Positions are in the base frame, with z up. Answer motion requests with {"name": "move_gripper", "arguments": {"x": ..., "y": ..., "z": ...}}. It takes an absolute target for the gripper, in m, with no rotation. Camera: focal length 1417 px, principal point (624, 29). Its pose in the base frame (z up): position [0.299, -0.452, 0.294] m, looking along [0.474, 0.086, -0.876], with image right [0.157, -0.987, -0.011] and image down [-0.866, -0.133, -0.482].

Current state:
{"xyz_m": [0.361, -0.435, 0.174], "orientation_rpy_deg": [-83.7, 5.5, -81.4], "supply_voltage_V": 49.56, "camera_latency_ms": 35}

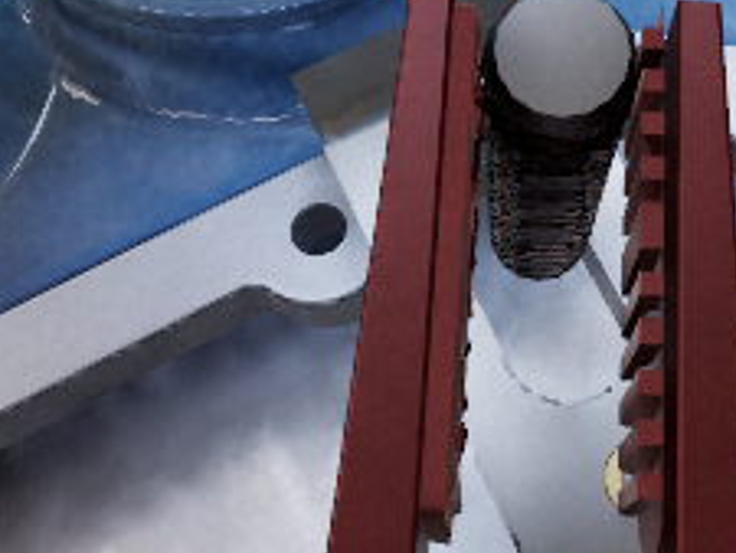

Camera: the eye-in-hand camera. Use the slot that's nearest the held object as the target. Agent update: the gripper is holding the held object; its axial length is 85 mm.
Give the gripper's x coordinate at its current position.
0.361 m

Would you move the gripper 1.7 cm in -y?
{"name": "move_gripper", "arguments": {"x": 0.361, "y": -0.452, "z": 0.174}}

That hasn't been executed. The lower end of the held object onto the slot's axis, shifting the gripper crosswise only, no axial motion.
{"name": "move_gripper", "arguments": {"x": 0.359, "y": -0.433, "z": 0.174}}
